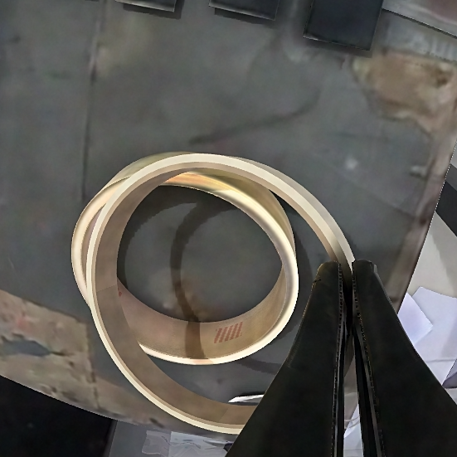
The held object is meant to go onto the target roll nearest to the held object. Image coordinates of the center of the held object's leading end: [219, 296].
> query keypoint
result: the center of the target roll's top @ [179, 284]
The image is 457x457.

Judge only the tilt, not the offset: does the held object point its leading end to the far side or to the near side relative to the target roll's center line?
far side

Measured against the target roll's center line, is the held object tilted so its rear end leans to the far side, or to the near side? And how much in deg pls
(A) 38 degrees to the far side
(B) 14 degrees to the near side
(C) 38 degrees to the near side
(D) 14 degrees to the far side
B

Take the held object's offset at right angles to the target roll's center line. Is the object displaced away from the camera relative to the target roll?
No

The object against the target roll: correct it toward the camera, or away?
away

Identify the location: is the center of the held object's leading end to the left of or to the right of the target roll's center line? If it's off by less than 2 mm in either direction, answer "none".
right

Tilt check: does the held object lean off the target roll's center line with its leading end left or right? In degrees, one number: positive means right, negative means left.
21

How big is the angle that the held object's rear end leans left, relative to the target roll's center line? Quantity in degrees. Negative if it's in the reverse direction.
21
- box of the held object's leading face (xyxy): [108, 156, 361, 414]
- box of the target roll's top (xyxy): [71, 172, 297, 365]
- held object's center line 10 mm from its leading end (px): [206, 305]
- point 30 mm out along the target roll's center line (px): [163, 336]
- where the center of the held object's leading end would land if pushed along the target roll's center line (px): [226, 254]
